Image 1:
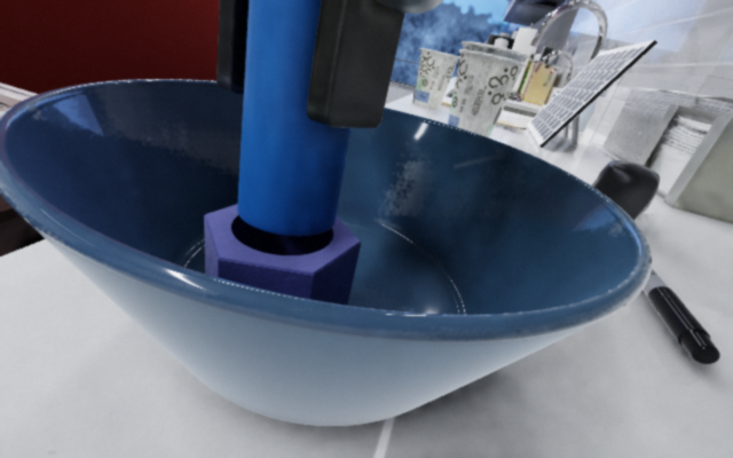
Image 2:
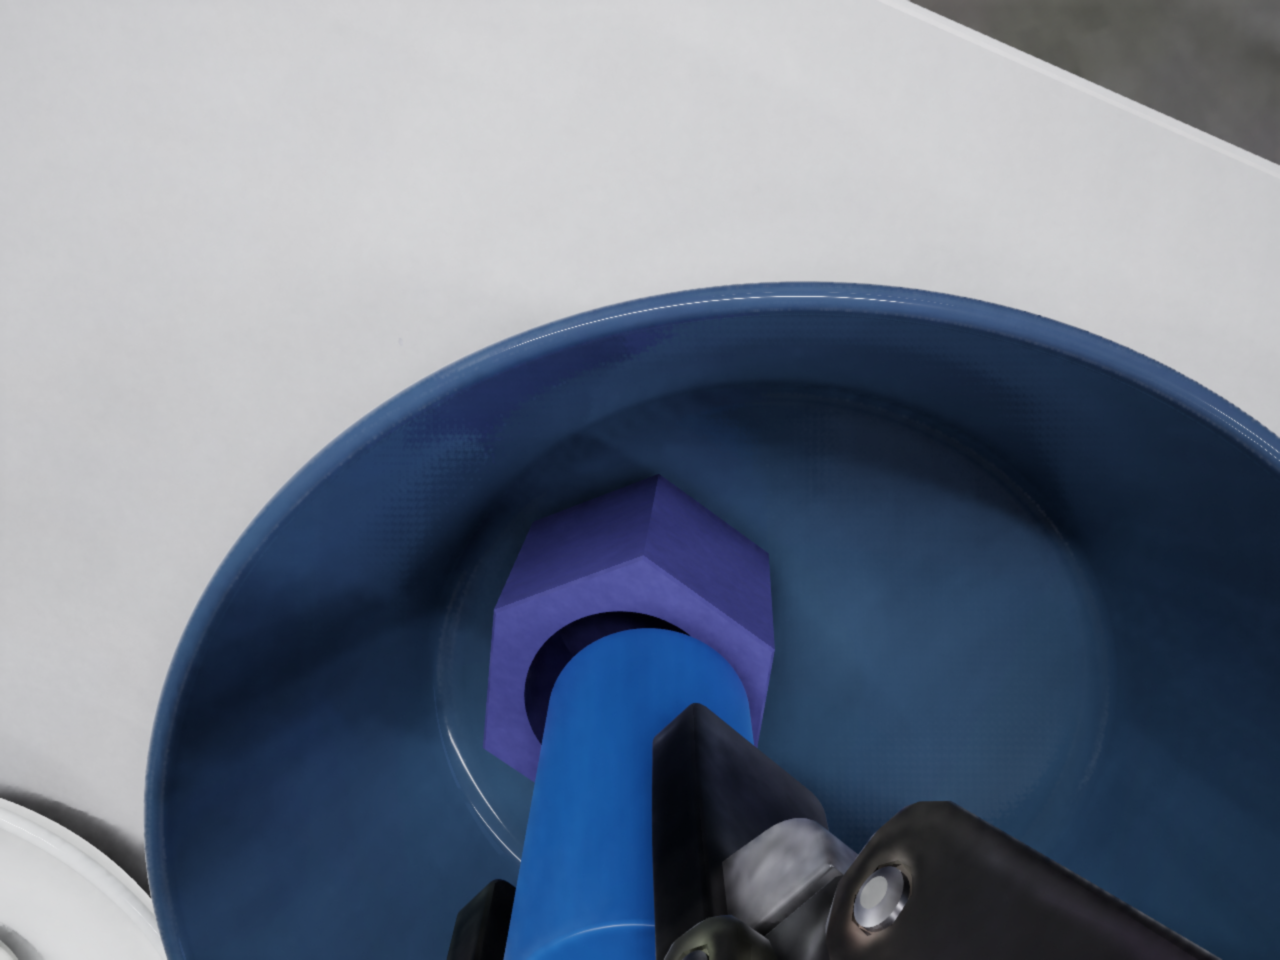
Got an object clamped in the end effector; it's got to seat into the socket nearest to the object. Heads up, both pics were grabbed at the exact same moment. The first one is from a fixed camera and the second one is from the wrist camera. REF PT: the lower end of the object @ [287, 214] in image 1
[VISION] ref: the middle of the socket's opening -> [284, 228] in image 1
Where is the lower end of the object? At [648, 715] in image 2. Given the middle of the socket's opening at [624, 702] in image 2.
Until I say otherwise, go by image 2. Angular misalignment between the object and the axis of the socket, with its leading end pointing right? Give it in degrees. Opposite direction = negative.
-3
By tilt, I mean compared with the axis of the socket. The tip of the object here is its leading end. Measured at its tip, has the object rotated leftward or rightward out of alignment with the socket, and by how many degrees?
Leftward, 3°
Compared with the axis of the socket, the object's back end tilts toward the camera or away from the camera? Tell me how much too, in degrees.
0°
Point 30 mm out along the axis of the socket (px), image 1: [294, 130]
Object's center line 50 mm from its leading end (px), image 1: [309, 36]
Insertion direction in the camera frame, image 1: [-0.20, 0.87, 0.46]
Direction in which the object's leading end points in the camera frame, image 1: [-0.20, 0.89, 0.40]
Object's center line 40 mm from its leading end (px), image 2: [644, 905]
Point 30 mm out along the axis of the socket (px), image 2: [602, 826]
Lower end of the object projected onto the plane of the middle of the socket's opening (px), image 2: [650, 706]
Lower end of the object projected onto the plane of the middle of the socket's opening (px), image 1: [287, 222]
